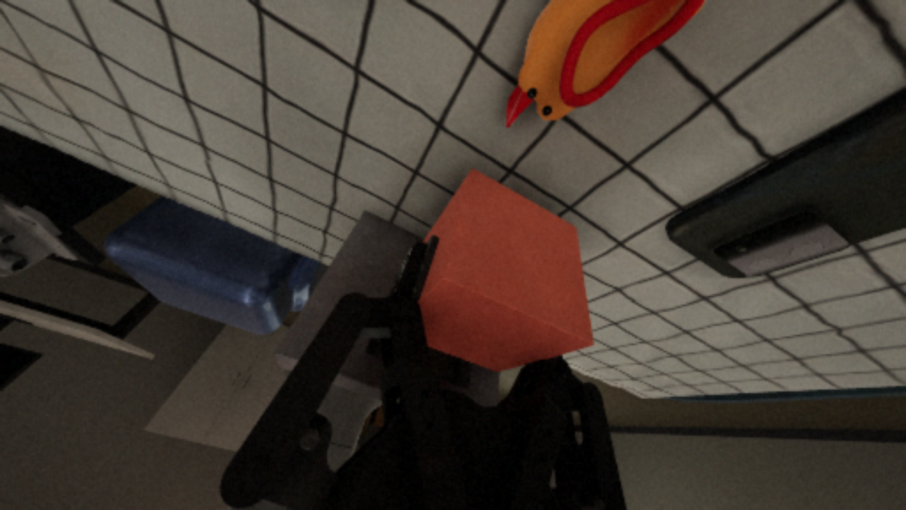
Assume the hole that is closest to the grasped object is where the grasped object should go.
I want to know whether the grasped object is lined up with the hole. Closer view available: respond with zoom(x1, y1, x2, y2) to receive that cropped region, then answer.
zoom(320, 180, 590, 450)
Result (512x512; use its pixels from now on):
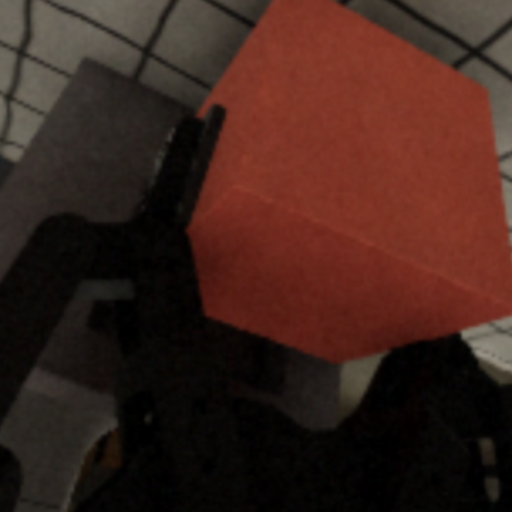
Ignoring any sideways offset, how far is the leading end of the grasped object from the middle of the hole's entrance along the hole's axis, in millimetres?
Can't tell exactly from this far: probably 20 to 41 mm. A closer look would help.
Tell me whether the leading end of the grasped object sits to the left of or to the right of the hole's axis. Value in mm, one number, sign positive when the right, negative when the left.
5.2
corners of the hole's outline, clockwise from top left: [160, 147], [311, 217], [282, 396], [84, 326]
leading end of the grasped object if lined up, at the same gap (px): [247, 238]
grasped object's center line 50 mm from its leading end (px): [345, 159]
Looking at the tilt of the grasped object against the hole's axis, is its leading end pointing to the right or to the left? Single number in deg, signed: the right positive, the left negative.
-1
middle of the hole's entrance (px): [216, 262]
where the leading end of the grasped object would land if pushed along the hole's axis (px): [229, 254]
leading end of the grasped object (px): [261, 228]
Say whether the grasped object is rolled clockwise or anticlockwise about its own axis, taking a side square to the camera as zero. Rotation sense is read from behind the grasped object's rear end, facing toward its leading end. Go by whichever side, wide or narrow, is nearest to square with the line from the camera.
anticlockwise
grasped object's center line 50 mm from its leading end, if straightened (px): [344, 162]
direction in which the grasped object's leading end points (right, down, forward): [-0.44, 0.50, 0.75]
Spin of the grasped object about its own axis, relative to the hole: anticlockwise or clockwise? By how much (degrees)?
anticlockwise, 1 degree
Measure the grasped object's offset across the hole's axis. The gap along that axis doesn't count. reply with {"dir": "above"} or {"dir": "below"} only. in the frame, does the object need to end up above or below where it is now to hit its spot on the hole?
{"dir": "below"}
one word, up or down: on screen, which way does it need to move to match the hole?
down
